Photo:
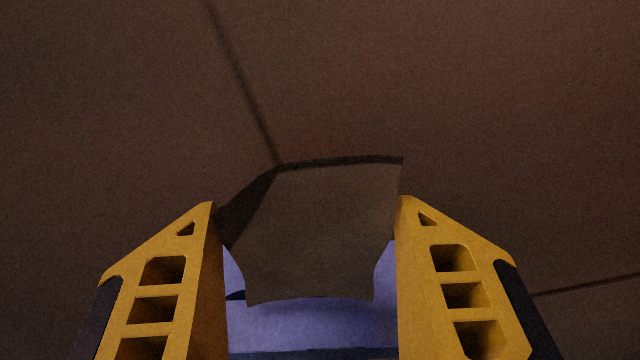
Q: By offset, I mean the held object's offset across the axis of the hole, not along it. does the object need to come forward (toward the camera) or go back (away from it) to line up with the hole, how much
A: back, 6.3 mm
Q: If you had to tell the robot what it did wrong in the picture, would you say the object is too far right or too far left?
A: I'd say it's too far right.
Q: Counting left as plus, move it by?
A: 10.2 mm
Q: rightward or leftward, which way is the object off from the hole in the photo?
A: rightward
